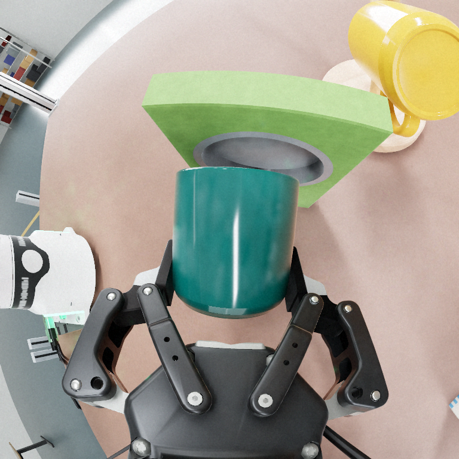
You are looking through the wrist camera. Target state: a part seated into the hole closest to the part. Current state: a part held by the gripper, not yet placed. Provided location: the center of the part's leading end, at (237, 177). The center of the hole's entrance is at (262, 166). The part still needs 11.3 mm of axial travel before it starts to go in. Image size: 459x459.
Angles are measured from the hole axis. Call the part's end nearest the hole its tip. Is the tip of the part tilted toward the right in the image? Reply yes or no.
no
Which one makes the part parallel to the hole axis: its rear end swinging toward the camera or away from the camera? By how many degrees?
Toward, 10°
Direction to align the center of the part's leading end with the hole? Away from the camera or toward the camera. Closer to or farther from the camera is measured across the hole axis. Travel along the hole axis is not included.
Away
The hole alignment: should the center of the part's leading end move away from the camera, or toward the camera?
Away
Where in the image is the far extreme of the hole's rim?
(257, 183)
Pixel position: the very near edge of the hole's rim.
(269, 138)
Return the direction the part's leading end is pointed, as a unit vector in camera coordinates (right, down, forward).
[0.07, -0.99, -0.10]
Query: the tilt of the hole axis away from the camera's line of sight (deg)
69°
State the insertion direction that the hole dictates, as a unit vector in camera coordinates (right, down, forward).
[0.14, -0.99, 0.08]
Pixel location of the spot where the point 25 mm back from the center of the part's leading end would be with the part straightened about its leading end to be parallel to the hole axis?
(231, 218)
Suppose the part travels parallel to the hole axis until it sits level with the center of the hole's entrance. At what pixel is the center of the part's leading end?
(240, 159)
